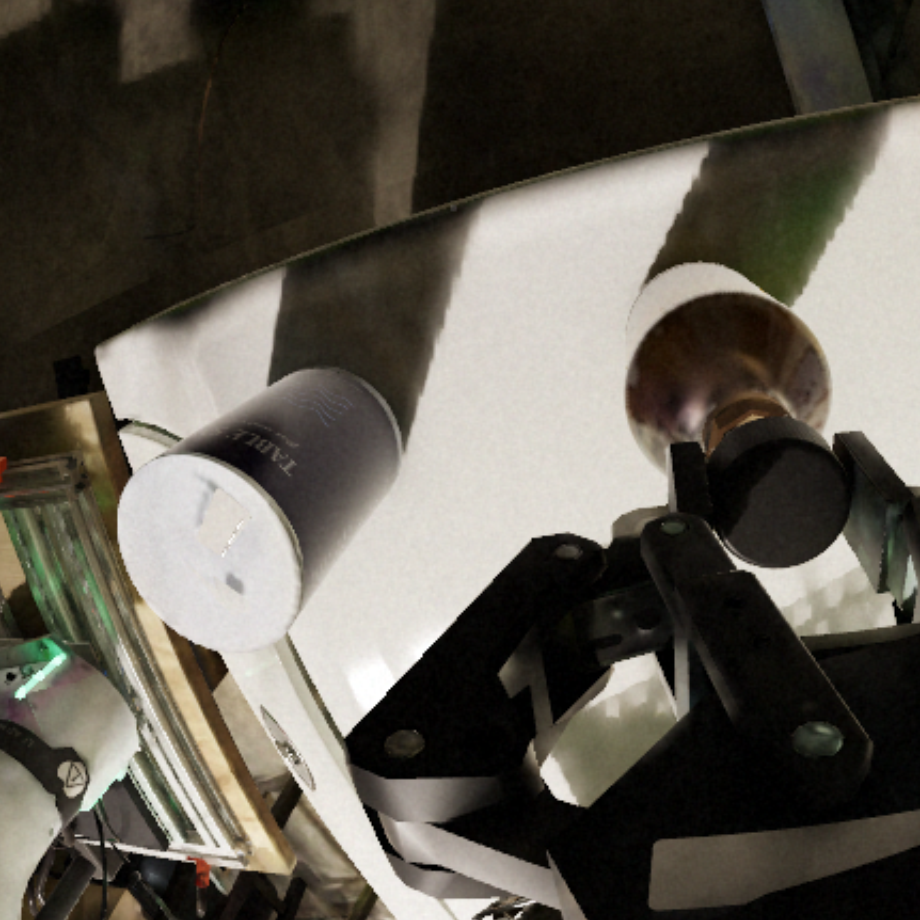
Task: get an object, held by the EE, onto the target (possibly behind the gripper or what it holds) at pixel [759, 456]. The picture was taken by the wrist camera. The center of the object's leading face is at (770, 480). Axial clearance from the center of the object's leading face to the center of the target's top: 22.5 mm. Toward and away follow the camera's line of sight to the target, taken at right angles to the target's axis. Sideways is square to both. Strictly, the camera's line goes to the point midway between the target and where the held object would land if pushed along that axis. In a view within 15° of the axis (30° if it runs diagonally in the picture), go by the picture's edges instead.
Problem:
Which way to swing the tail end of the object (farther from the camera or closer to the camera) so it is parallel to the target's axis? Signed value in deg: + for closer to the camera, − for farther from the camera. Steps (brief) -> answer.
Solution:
If it were straight, the object would be seen about 24° from end-on
It's seen about 26° from end-on
Its tail end leans 26 - 24 = 2° farther from the camera, so its leading end points closer to the camera
Answer: 2

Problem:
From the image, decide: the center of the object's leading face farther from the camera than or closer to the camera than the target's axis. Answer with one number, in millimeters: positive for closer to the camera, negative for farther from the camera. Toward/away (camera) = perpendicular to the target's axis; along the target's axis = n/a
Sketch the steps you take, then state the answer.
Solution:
Leading end at (770, 480), target at (759, 456)
Gap along the axis ≈ 22.5 mm
Pushed straight on, it lands at (755, 448)
Its miss has a component of 9.1 px closer to the camera
Scale that way ≈ 3.63 px/mm
Offset = 9.1 / 3.63 = 2.5 mm
Answer: 2.5

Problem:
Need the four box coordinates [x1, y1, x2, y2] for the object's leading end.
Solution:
[703, 416, 836, 540]

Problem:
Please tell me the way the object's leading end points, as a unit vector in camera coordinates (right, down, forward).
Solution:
[-0.03, -0.33, 0.94]

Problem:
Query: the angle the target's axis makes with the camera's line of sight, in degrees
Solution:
22

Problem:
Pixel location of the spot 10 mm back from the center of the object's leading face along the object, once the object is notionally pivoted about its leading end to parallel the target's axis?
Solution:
(779, 497)

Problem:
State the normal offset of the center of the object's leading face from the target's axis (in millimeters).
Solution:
2.5
